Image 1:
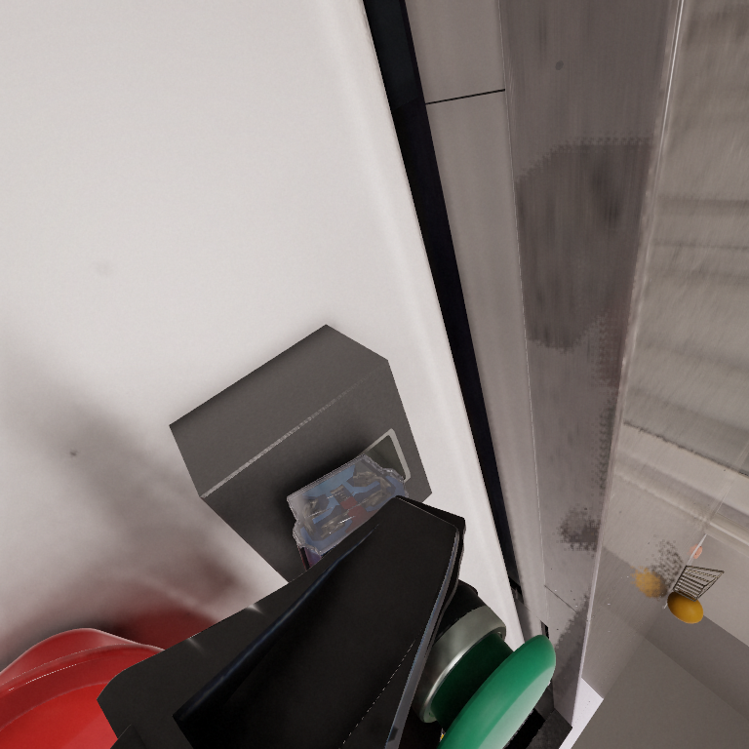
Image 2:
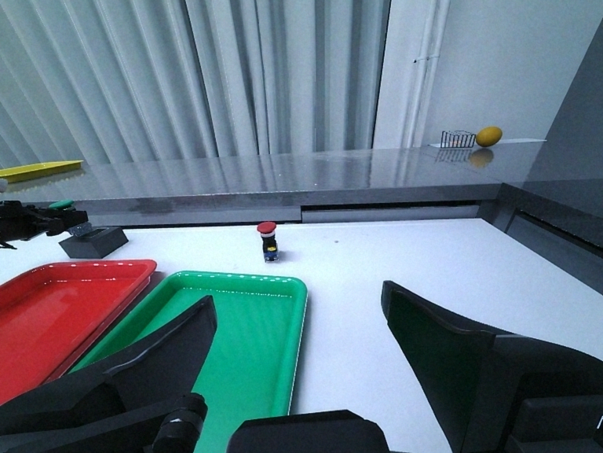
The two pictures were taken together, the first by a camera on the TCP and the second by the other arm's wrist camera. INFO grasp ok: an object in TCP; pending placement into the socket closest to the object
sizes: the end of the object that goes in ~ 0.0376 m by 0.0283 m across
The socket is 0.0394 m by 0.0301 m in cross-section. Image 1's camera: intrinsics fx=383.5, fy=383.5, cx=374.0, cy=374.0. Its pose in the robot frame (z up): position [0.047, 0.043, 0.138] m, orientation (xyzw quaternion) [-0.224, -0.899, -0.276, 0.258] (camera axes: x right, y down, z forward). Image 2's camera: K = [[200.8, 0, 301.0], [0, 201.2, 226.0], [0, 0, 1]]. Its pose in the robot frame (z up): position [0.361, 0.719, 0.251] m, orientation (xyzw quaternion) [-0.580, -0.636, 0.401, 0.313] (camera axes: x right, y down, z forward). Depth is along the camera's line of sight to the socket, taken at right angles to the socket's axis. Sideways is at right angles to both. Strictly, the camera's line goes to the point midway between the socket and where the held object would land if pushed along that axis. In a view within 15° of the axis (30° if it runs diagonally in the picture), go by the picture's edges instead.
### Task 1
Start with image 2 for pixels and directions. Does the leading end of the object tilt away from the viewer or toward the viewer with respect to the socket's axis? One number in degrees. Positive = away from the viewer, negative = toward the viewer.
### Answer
+0.8
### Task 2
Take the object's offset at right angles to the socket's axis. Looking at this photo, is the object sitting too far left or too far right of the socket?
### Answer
It's sitting too far left.
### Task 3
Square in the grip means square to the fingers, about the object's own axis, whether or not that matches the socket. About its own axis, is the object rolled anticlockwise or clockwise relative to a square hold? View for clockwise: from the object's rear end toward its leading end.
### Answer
Clockwise
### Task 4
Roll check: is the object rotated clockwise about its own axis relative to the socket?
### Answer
Yes
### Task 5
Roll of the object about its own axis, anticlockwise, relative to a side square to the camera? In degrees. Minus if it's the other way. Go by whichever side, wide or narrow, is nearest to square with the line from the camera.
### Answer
+17.8
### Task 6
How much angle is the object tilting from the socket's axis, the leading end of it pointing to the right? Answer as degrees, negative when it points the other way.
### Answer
+0.8
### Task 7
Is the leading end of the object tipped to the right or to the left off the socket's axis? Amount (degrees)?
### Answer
0.8° right
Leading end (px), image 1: x=333, y=501
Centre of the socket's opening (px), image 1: x=361, y=488
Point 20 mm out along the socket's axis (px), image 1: x=393, y=521
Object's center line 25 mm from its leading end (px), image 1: x=374, y=553
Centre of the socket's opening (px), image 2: x=94, y=232
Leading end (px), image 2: x=82, y=232
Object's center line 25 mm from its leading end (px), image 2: x=75, y=223
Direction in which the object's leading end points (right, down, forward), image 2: [0.06, 0.86, 0.50]
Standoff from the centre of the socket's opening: 7 mm
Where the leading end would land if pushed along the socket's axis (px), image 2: x=84, y=235
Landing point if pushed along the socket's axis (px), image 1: x=324, y=490
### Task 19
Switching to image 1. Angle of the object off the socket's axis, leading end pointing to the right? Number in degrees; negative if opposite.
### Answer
+1.1
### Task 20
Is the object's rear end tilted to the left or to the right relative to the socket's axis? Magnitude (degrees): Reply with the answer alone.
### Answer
1.1° left
